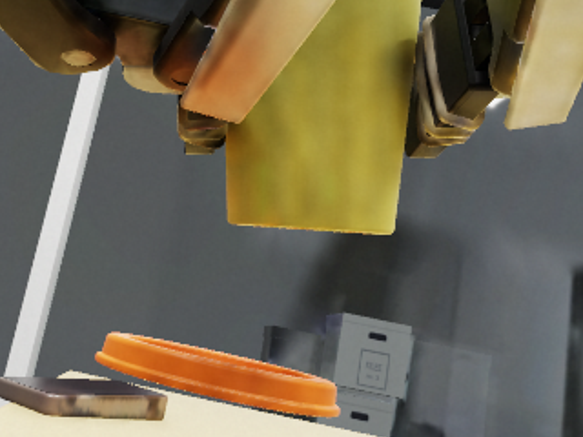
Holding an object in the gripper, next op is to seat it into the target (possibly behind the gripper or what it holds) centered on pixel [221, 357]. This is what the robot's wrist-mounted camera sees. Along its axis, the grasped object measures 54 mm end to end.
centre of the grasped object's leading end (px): (309, 229)
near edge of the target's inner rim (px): (215, 361)
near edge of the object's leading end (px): (314, 228)
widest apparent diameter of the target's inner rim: 185 px
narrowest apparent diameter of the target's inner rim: 9 px
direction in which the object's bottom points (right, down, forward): [-0.07, 0.99, -0.14]
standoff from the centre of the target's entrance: 30 mm
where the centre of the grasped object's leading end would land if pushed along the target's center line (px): (285, 371)
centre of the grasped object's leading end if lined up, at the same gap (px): (247, 218)
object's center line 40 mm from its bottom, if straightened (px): (336, 61)
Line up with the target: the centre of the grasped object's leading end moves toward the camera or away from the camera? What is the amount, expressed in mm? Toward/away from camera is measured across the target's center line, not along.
Unclear from this view: probably between 16 mm toward and 11 mm away. I'd look again from closer, or from another side.
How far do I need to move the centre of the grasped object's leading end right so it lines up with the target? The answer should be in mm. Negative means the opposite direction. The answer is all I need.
-14
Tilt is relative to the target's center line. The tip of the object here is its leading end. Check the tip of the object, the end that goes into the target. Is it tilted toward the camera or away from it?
Away from it
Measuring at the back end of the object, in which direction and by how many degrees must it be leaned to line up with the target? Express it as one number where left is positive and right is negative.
-7.0°
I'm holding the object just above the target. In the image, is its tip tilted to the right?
Yes
